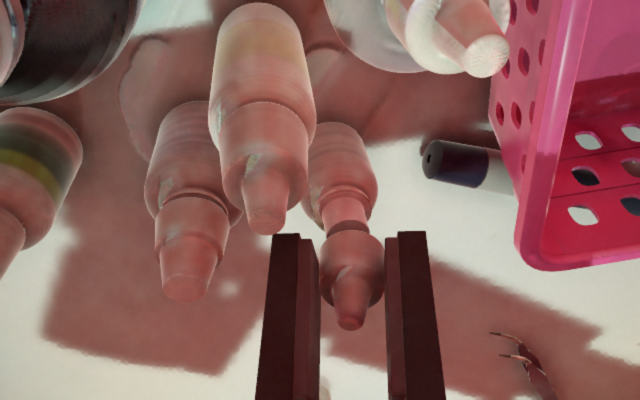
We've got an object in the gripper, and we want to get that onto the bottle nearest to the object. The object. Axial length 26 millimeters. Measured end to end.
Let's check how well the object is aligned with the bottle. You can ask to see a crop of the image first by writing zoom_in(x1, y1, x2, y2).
zoom_in(260, 200, 420, 360)
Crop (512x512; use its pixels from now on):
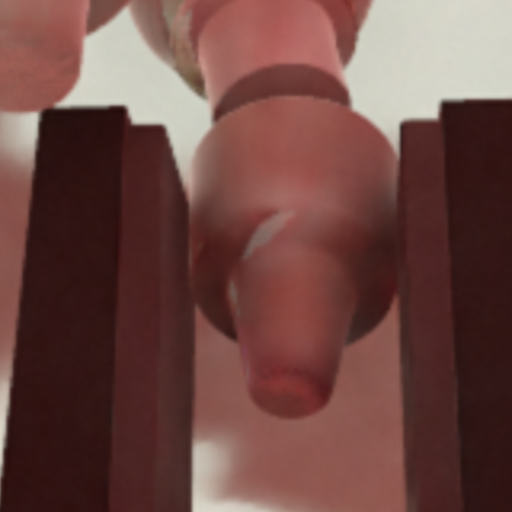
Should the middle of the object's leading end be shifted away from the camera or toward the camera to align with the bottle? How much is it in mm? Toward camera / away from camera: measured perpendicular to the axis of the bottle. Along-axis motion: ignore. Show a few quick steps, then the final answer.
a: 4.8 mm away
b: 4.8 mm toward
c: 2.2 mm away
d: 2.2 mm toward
Leading end at (295, 176), bottle at (282, 117)
Gap along the axis ≈ 5.5 mm
Pushed straight on, it lands at (286, 134)
Its miss has a component of 17.7 px away from the camera
Scale that way ≈ 7.91 px/mm
Offset = 17.7 / 7.91 = 2.2 mm
Answer: d
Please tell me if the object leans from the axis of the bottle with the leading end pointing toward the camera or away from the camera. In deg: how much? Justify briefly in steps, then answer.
Leading end at (295, 176)
20 mm back along its center line: (291, 339)
If it were straight, that would be at (335, 352)
The difference has a component of 17.6 px toward the camera
At about 8.05 px/mm, that's 17.6 / 8.05 = 2.2 mm
Its tail end leans asin(2.2 / 20) = 6° that way, so its leading end points away from the camera
Answer: Away, 6°
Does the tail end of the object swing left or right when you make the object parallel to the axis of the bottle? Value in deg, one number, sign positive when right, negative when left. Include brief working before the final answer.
Leading end at (295, 176)
20 mm back along its center line: (291, 339)
If it were straight, that would be at (335, 352)
The difference has a component of 40.1 px left
At about 12.58 px/mm, that's 40.1 / 12.58 = 3.2 mm
Its tail end leans asin(3.2 / 20) = 9° that way, so its leading end points right
Answer: 9
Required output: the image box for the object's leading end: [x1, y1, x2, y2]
[190, 91, 402, 255]
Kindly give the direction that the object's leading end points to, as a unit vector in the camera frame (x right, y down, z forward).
[0.07, -0.56, 0.83]
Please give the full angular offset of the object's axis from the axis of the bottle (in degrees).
11°
